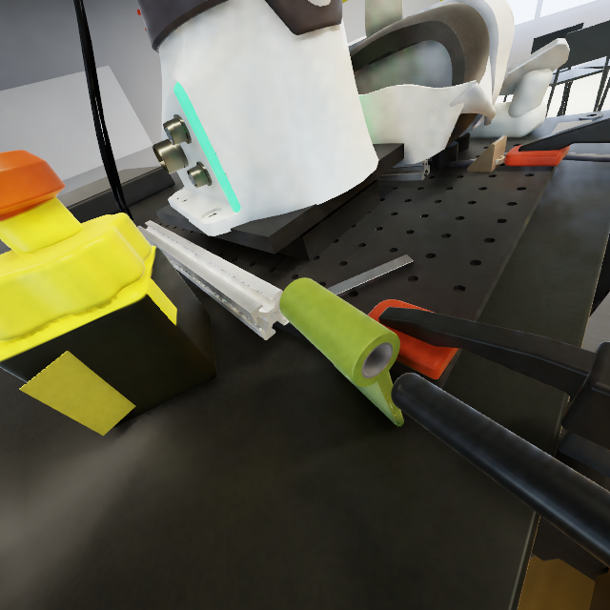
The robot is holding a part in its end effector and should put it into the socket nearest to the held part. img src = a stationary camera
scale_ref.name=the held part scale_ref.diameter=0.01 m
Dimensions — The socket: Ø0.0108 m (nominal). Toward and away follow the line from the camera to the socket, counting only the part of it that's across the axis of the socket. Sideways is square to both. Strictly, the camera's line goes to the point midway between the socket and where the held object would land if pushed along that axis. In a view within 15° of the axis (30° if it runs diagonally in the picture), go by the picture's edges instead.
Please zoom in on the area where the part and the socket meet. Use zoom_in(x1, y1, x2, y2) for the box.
zoom_in(260, 280, 500, 520)
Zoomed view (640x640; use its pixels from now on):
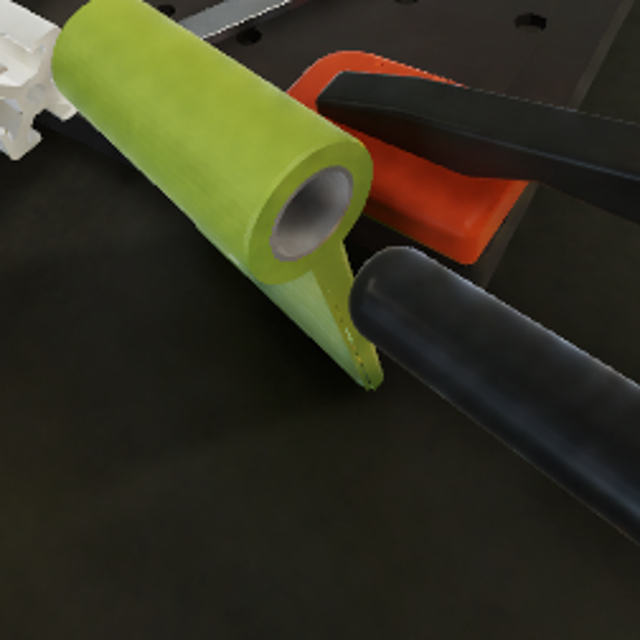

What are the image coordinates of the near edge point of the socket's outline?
(292,198)

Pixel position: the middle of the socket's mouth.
(313,214)

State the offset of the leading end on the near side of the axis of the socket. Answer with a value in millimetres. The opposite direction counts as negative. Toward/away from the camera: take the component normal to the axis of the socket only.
-1.4

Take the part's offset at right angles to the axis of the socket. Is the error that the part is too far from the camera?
Yes

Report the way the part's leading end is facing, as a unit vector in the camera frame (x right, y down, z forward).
[-0.58, -0.35, 0.74]

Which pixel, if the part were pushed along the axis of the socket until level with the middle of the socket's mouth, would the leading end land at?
(308,229)

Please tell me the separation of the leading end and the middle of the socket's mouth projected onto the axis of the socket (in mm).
8.3 mm

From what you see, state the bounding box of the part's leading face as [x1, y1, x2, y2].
[337, 238, 397, 317]

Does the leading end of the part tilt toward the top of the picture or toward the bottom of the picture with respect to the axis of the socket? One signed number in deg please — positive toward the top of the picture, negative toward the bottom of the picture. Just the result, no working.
-4.9

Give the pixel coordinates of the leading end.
(368,278)

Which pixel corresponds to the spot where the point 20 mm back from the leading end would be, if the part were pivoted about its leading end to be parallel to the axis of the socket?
(563,437)

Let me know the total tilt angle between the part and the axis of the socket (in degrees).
5.0 degrees
